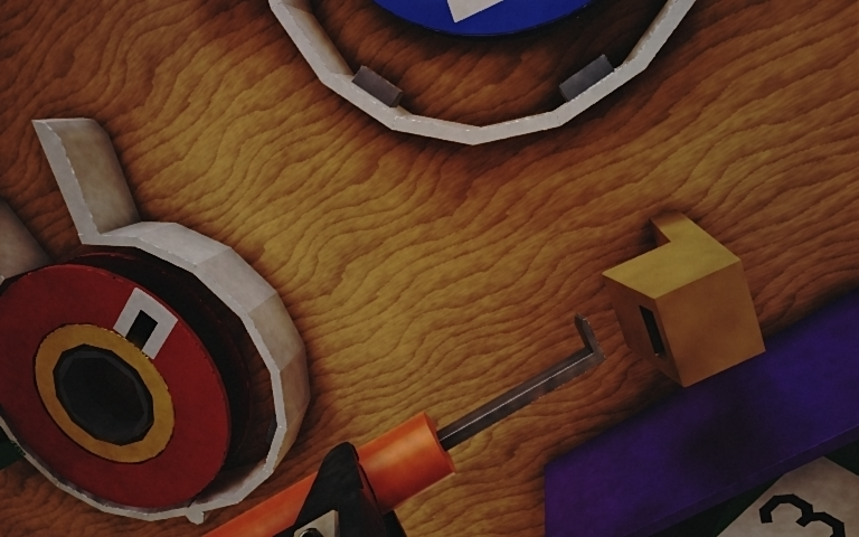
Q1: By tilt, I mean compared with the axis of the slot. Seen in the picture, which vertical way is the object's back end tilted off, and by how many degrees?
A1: Down, 5.3°
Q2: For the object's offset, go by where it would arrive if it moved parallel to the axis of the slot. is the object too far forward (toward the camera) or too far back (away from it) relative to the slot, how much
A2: too far back, 6.1 mm
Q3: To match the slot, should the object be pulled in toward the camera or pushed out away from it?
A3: Pulled in
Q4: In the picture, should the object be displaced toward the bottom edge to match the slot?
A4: Yes
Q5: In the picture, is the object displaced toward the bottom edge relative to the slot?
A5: No
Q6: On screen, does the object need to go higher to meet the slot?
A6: No
